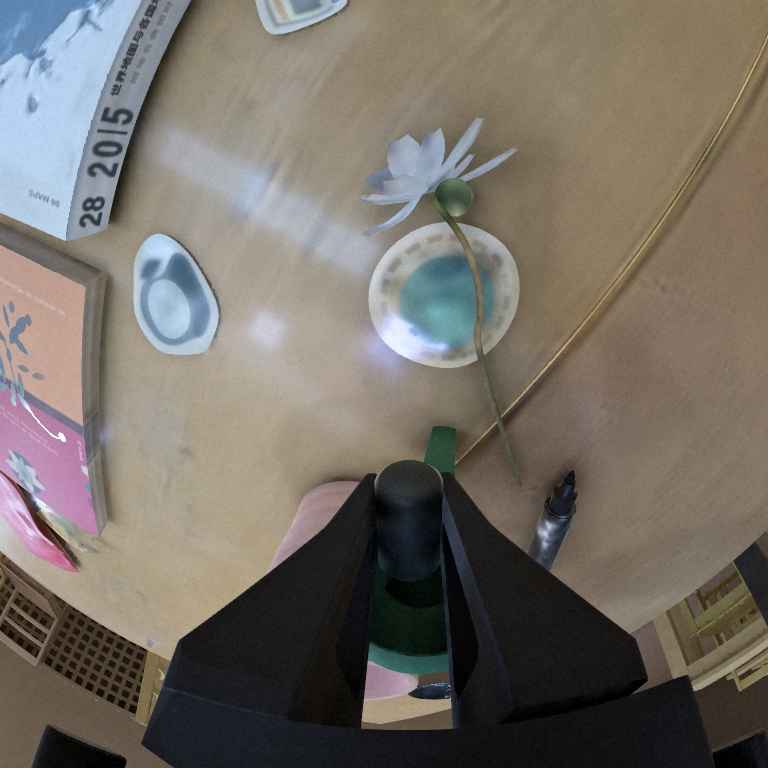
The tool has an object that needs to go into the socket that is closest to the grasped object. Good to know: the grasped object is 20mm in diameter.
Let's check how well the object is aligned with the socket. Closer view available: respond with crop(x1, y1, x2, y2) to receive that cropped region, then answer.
crop(270, 430, 510, 670)
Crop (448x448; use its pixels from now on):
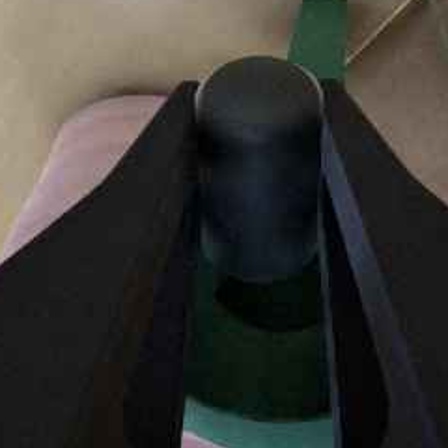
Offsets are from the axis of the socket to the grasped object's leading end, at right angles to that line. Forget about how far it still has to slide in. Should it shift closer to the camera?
Yes
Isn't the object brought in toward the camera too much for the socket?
No
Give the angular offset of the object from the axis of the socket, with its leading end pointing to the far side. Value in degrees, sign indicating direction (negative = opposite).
-1
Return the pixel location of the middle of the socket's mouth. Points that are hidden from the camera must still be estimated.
x=282, y=269
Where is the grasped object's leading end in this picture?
x=260, y=237
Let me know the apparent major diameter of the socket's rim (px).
145 px
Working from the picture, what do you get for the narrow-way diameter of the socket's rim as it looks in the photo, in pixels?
118 px
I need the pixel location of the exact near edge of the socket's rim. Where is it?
x=280, y=331
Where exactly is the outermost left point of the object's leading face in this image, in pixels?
x=202, y=234
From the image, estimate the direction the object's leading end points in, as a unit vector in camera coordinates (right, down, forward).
[0.05, 0.88, 0.46]
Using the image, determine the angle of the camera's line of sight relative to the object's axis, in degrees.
36°
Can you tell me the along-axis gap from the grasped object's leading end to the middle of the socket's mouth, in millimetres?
4.3 mm
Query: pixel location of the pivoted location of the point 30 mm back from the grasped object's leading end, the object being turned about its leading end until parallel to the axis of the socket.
x=263, y=118
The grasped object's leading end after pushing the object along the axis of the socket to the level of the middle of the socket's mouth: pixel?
x=260, y=250
